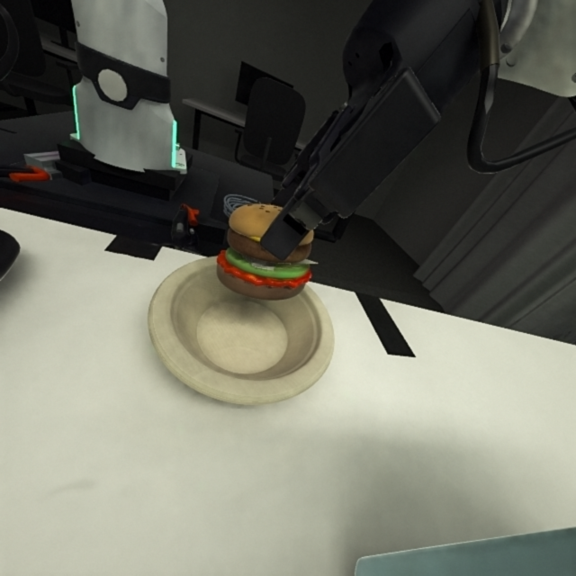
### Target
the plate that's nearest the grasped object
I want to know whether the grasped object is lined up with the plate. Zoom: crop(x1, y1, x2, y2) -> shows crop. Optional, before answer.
crop(140, 160, 470, 490)
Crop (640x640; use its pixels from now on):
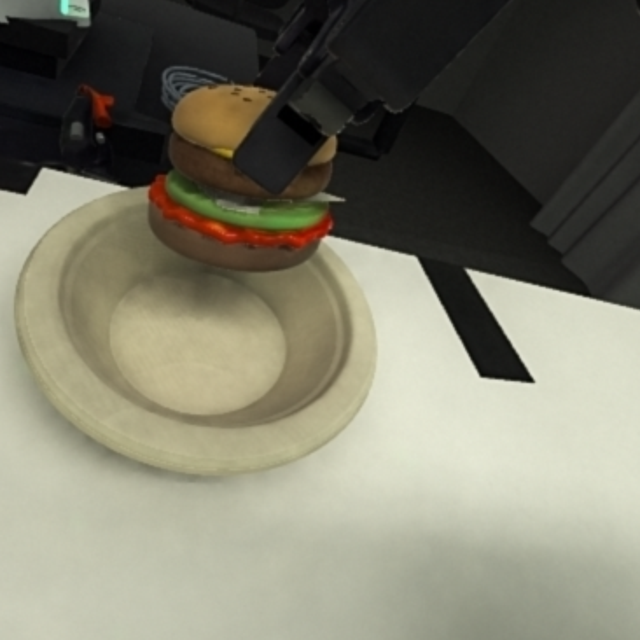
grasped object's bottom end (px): (234, 235)
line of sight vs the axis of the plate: 47°
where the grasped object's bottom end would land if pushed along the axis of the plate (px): (223, 269)
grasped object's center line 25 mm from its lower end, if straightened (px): (250, 190)
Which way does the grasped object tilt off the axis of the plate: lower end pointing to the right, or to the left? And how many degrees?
9° right
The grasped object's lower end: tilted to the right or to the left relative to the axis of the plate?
right
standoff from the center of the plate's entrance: 21.2 mm
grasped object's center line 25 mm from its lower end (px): (243, 182)
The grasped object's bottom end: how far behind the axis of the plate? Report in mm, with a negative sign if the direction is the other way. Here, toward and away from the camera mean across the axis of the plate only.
13.6
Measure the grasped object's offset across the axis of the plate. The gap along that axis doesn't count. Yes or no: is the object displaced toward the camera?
No
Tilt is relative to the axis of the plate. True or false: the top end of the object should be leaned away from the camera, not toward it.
False
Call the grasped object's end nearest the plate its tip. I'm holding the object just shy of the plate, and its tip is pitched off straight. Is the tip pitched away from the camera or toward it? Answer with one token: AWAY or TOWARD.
TOWARD
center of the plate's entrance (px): (220, 289)
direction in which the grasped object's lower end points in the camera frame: [-0.19, 0.89, 0.41]
